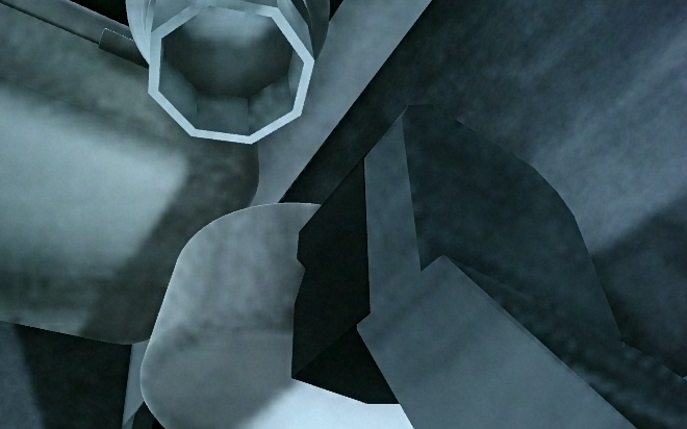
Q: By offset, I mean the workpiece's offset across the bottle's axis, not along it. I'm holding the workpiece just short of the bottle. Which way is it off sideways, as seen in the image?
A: Right.

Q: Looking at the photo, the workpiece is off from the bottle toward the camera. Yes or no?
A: No

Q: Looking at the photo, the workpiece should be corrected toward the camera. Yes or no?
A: Yes

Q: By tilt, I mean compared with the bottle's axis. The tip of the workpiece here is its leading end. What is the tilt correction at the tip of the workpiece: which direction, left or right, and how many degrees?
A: Left, 11°
